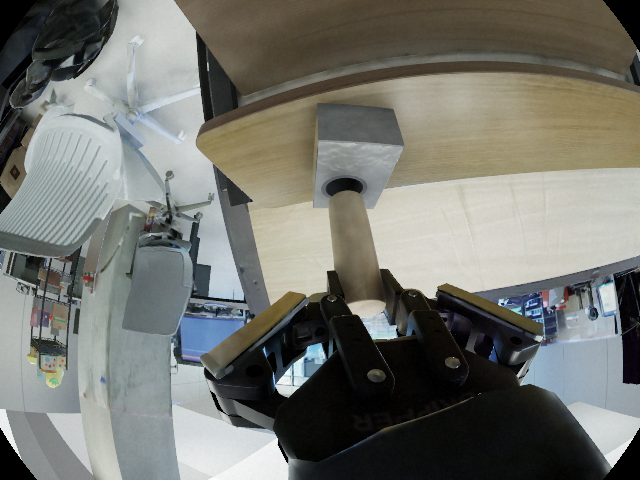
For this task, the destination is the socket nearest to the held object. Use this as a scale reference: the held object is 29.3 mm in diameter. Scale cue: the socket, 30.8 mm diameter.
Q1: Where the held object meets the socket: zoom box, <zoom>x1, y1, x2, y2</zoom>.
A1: <zoom>250, 130, 460, 340</zoom>
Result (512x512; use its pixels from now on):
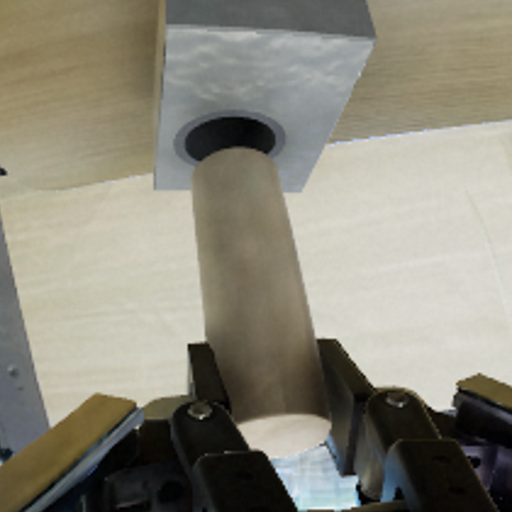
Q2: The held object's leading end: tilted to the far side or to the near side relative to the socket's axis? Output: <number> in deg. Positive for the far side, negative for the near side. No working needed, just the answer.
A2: 16
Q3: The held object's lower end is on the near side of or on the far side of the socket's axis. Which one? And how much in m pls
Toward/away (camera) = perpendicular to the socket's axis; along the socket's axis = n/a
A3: 0.0025 m to the far side
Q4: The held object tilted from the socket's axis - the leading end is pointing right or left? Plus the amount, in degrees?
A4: 4° left
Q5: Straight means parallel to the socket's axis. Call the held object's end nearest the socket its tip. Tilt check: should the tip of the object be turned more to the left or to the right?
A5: right
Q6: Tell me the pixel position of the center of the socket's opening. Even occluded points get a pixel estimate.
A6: (230, 143)
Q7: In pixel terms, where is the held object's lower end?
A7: (234, 179)
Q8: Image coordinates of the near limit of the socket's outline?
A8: (227, 116)
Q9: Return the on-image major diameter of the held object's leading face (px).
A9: 89
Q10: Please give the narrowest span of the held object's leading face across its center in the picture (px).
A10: 63
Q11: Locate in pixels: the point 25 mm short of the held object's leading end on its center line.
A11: (244, 237)
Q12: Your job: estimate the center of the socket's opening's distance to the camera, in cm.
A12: 21.0 cm
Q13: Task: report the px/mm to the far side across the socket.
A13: 1.6
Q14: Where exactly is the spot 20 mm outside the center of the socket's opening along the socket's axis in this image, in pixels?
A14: (234, 195)
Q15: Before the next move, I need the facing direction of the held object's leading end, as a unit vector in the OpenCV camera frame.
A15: [-0.05, -0.79, 0.61]
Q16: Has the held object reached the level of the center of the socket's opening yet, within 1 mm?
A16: no
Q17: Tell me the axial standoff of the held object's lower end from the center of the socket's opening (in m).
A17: 0.0127
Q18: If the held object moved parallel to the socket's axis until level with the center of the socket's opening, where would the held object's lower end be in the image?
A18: (231, 147)
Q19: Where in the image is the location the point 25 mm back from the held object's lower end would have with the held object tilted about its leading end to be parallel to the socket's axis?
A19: (239, 249)
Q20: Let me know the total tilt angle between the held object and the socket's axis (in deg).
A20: 16
